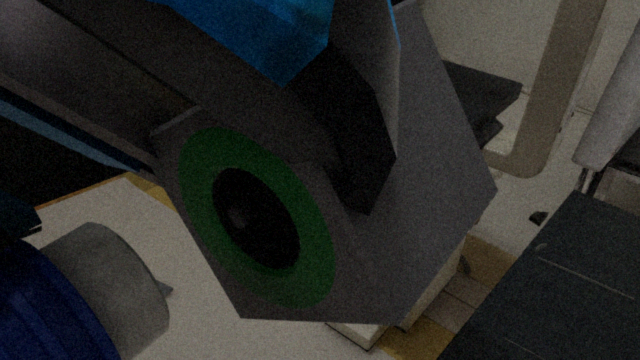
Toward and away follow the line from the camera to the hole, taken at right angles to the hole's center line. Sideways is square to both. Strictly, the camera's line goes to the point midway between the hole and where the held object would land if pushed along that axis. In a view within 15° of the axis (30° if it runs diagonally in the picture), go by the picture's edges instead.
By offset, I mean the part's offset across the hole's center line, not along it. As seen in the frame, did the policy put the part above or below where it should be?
Above
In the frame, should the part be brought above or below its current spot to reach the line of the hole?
Below
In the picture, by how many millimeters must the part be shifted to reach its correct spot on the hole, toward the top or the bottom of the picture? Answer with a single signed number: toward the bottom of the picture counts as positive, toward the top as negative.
+7.6 mm
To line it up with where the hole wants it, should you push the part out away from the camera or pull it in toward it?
Pull in
